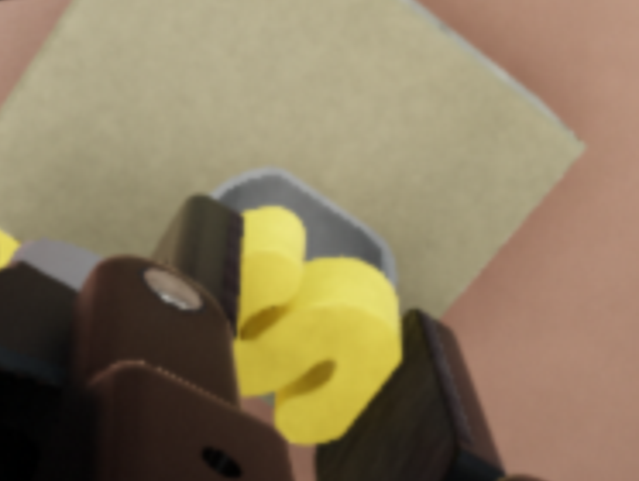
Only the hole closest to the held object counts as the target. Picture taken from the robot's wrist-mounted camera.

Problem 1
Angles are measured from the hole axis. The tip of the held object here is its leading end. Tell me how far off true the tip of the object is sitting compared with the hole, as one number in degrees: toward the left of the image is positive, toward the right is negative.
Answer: -5°

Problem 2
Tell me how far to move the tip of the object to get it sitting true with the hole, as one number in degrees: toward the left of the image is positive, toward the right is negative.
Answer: 5°

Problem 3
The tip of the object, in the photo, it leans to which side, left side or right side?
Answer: right

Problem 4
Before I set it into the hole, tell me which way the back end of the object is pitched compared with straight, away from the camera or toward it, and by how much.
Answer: Away from the camera by 7°

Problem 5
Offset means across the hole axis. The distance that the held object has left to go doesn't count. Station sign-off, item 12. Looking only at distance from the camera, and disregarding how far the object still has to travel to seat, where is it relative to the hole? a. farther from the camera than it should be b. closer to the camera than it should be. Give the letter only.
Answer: b
